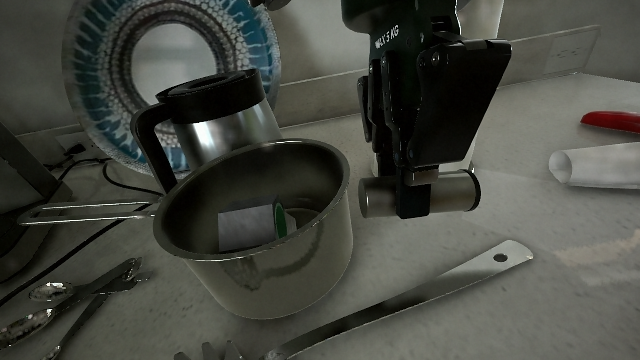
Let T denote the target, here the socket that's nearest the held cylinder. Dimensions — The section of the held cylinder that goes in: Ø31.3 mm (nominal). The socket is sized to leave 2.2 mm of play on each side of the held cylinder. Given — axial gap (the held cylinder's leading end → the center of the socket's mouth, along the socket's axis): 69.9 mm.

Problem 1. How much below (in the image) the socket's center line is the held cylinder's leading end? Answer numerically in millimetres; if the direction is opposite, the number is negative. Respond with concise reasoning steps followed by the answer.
Leading end at [361, 198], socket at [281, 225]
Gap along the axis ≈ 69.9 mm
Pushed straight in, it lands at [272, 213]
Its miss has a component of 12.9 px toward the top of the picture
Scale that way ≈ 1.22 px/mm
Offset = 12.9 / 1.22 = 10.6 mm
Answer: -10.6

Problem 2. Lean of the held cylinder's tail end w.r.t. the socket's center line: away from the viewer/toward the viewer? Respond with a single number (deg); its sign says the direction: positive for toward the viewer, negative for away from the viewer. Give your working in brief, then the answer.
If it were straight, the held cylinder would be seen about 97° from end-on
It's seen about 101° from end-on
Its tail end leans 101 - 97 = 4° away from the viewer, so its leading end points toward the viewer
Answer: -4

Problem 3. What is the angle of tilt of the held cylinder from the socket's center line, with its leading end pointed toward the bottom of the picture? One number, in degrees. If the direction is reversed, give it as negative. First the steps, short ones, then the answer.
Leading end at [361, 198]
50 mm back along its center line: [426, 193]
If it were straight, that would be at [427, 186]
The difference has a component of 6.0 px toward the bottom of the picture
At about 1.32 px/mm, that's 6.0 / 1.32 = 4.5 mm
Its tail end leans asin(4.5 / 50) = 5° that way, so its leading end points toward the top of the picture
Answer: -5
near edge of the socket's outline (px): [276, 227]
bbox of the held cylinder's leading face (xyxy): [357, 178, 366, 218]
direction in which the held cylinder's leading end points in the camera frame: [-1.00, 0.08, -0.02]
